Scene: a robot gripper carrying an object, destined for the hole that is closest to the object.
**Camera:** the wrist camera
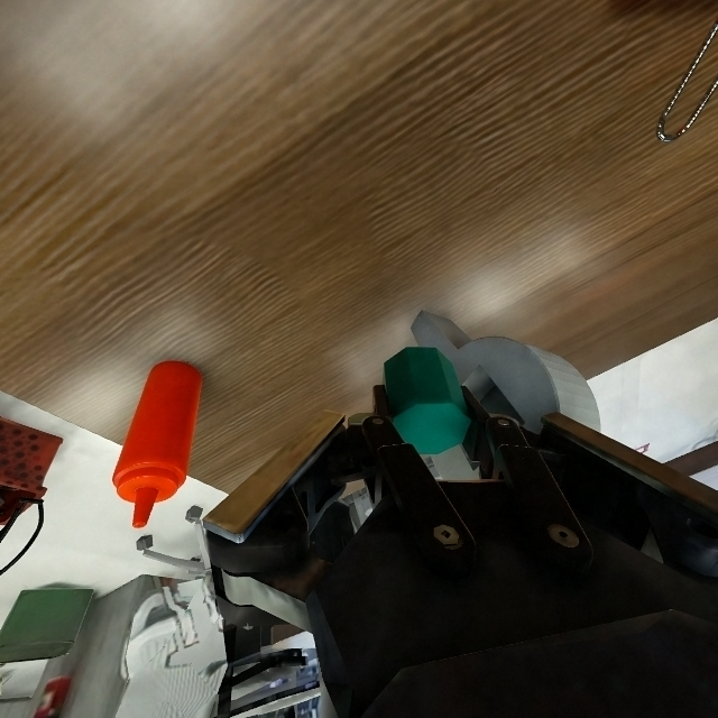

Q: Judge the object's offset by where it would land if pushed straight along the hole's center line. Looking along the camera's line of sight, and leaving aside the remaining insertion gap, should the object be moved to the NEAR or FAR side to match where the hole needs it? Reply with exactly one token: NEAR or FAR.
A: NEAR
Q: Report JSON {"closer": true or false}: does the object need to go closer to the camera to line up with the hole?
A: {"closer": true}
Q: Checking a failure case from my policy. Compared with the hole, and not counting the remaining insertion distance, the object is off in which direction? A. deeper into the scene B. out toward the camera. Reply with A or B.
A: A
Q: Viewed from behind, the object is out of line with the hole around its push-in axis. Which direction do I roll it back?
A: Counterclockwise
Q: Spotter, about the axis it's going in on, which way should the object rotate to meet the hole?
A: Counterclockwise
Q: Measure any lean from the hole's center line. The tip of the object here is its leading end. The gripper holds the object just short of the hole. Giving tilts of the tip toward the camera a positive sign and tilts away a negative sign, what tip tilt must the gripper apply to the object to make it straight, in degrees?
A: +8°
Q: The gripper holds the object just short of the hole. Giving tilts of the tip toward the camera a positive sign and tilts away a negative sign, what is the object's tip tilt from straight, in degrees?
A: -8°
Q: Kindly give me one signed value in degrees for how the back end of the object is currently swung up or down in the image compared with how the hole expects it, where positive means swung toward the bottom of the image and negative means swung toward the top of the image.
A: -22°
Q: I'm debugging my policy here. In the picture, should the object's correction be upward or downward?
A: Upward
